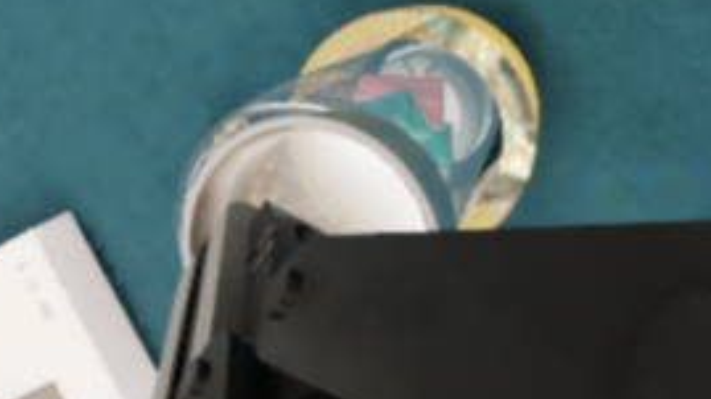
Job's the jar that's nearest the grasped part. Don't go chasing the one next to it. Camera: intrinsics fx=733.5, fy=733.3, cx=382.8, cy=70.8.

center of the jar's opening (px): [296, 231]
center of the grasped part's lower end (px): [344, 222]
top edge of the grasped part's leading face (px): [345, 109]
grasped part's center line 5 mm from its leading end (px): [336, 229]
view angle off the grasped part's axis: 24.8°
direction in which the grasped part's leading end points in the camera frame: [0.28, -0.07, 0.96]
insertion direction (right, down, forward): [0.23, -0.11, 0.97]
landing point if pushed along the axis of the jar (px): [356, 208]

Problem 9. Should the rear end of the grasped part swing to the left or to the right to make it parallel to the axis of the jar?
right

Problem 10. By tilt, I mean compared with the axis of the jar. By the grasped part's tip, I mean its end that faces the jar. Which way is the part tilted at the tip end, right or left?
Right

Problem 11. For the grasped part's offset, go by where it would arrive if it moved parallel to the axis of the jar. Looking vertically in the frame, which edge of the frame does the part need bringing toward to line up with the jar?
The bottom edge

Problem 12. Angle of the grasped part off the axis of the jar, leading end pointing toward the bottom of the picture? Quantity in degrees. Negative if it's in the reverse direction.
+2.2
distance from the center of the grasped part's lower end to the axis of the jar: 15.5 mm
